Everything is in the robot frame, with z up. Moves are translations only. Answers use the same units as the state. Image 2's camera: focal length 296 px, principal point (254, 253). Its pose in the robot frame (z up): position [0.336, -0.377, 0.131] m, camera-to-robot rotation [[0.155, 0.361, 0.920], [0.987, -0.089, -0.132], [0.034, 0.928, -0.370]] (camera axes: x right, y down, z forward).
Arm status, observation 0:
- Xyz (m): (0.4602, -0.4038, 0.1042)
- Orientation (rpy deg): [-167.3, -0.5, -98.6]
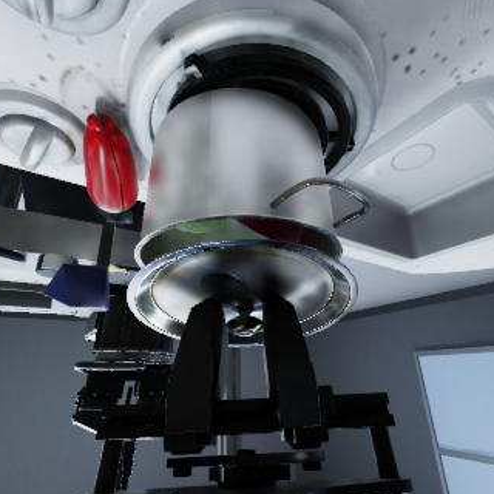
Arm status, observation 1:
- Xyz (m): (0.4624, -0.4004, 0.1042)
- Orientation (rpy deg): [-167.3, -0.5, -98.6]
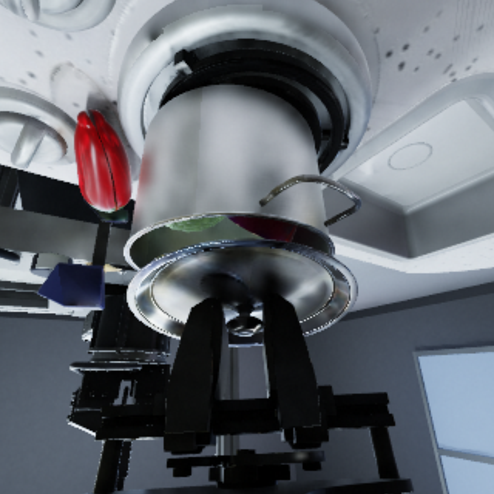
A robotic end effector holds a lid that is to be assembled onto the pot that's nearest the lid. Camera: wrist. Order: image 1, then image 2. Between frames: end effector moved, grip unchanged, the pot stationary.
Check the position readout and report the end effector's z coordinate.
0.1042 m
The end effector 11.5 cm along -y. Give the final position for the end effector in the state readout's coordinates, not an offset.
(0.4624, -0.5154, 0.1042)
